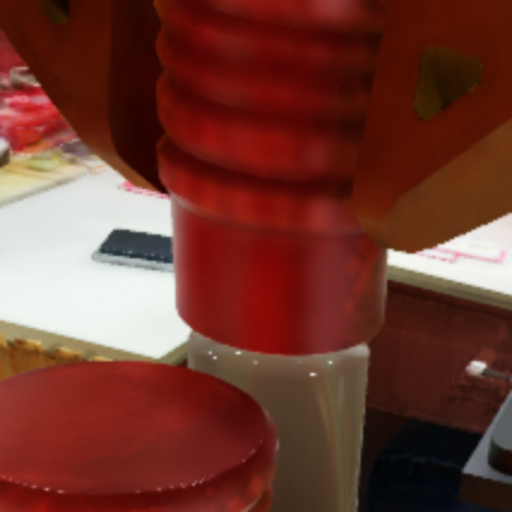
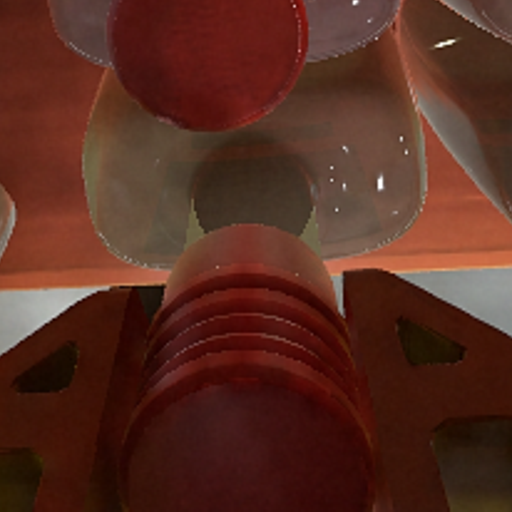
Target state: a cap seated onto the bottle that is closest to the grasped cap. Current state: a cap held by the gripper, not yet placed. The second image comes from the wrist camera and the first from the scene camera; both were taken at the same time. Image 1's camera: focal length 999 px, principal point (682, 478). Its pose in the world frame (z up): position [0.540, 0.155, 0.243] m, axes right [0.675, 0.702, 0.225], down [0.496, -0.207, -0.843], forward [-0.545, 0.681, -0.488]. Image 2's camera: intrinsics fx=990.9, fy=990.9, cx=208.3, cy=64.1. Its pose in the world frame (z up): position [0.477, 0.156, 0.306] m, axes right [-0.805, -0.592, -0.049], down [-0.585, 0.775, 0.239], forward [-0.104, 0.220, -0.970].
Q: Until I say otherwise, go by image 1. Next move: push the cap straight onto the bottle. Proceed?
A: Yes. It's lined up and straight, so push it straight on.
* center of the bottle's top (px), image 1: (281, 343)
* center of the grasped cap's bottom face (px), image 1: (283, 314)
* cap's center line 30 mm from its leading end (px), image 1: (287, 19)
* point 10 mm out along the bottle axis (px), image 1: (284, 257)
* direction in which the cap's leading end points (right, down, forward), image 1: [-0.22, 0.83, 0.52]
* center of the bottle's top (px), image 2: (251, 290)
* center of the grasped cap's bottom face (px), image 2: (249, 302)
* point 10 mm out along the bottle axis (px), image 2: (251, 330)
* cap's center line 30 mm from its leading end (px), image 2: (246, 446)
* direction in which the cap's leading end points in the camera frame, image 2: [0.05, -0.20, 0.98]
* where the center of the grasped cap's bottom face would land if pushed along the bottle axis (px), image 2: (250, 289)
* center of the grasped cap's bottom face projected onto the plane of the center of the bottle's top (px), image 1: (282, 344)

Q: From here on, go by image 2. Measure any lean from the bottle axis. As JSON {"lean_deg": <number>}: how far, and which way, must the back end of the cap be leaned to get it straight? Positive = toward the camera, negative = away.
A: {"lean_deg": -2}

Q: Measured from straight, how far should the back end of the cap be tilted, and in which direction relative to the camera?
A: 2°, away from the camera
